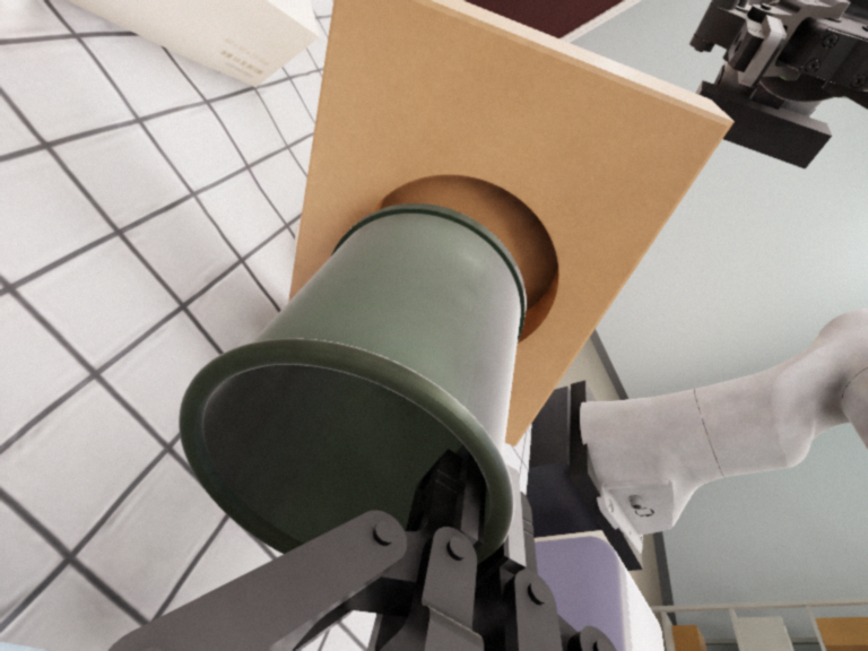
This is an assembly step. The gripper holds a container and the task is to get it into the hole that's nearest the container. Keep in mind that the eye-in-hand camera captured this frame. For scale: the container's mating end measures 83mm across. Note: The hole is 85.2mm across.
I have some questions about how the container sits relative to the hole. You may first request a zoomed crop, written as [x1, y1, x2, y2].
[230, 70, 720, 560]
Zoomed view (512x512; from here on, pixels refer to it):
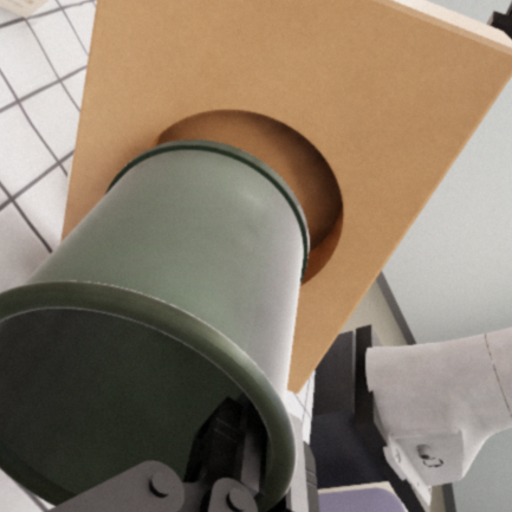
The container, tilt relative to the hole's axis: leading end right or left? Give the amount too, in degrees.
0 degrees
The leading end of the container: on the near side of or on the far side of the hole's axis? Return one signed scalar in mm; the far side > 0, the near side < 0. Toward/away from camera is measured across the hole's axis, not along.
10
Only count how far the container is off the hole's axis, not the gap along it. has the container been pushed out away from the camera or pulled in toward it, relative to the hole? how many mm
pushed out away from the camera, 10 mm
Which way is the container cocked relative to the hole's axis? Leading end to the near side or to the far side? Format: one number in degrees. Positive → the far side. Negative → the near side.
1
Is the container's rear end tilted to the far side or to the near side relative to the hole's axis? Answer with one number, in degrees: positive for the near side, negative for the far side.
1
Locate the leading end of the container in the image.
(203, 239)
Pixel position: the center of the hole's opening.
(233, 215)
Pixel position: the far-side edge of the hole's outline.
(200, 289)
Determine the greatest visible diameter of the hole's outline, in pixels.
214
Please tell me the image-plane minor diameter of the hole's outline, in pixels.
185
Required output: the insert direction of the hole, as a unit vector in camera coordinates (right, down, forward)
[0.23, -0.57, 0.79]
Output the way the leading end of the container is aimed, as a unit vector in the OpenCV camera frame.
[0.22, -0.55, 0.81]
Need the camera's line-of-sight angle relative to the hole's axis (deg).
31
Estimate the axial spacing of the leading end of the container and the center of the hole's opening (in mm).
10
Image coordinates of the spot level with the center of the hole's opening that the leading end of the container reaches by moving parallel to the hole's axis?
(209, 227)
